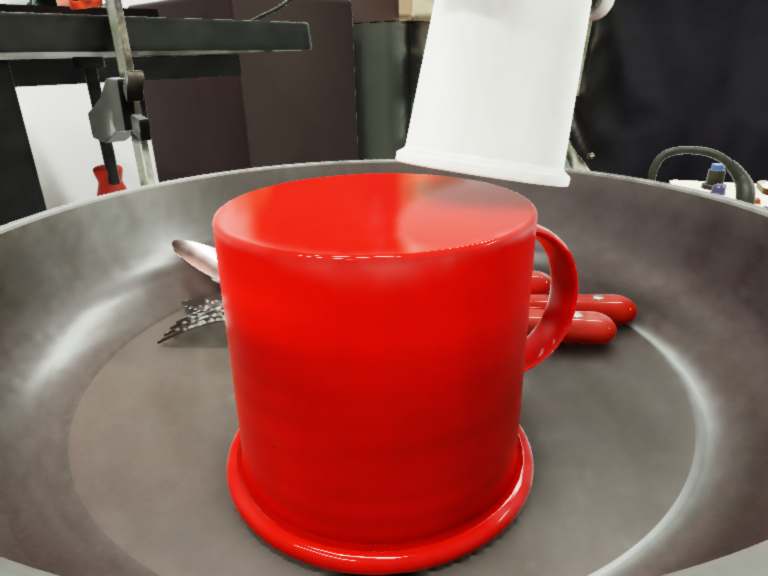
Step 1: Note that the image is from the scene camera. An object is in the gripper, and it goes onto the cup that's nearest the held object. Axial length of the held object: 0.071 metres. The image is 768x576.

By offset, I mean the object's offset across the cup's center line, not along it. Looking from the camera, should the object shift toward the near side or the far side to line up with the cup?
Near side
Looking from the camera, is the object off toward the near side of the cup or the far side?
Far side
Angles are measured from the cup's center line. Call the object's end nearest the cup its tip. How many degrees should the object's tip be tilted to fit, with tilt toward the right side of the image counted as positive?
8.7°
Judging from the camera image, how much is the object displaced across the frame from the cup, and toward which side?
27.5 mm toward the right
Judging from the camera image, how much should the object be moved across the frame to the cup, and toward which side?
27.5 mm toward the left
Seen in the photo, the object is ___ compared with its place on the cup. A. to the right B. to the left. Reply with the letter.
A
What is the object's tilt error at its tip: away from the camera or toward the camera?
The tip is off by 8.9° toward the camera.
